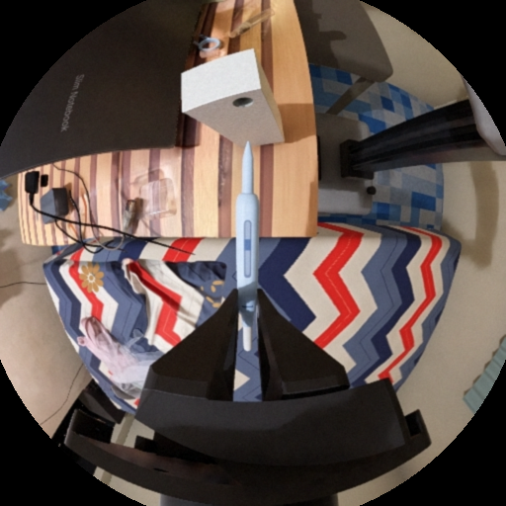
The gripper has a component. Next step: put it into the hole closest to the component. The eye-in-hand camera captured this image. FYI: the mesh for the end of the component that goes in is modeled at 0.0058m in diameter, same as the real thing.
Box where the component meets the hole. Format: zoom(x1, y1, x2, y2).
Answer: zoom(180, 60, 330, 210)
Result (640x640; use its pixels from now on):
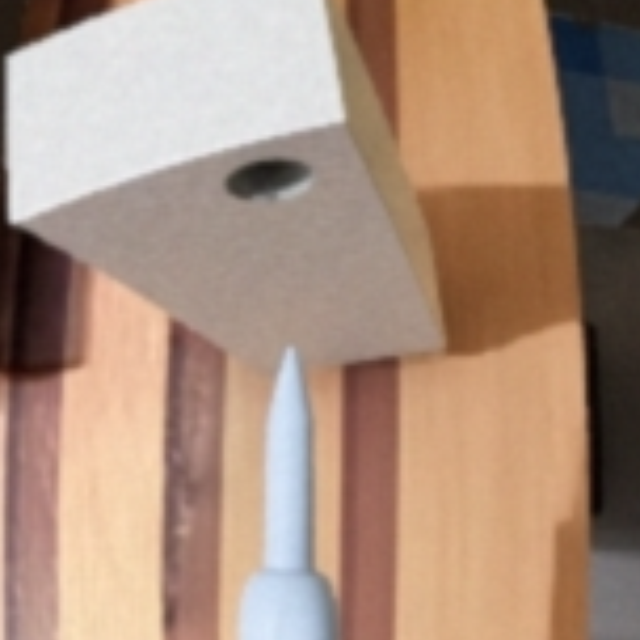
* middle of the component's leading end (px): [291, 347]
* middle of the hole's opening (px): [269, 181]
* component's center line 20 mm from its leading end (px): [290, 510]
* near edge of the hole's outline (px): [266, 159]
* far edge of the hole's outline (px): [272, 200]
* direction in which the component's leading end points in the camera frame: [0.01, -0.94, -0.34]
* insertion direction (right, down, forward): [-0.11, -0.96, -0.27]
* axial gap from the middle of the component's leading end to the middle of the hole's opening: 24 mm
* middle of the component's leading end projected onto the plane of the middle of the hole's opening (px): [270, 179]

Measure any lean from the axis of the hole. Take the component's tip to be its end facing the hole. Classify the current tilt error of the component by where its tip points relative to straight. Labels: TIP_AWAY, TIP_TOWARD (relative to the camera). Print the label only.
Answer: TIP_TOWARD

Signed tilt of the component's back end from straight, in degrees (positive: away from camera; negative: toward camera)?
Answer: +4°

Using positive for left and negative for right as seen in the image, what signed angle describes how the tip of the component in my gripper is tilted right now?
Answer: -7°

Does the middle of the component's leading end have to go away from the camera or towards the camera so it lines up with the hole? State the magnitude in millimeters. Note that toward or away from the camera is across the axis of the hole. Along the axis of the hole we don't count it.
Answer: 0 mm
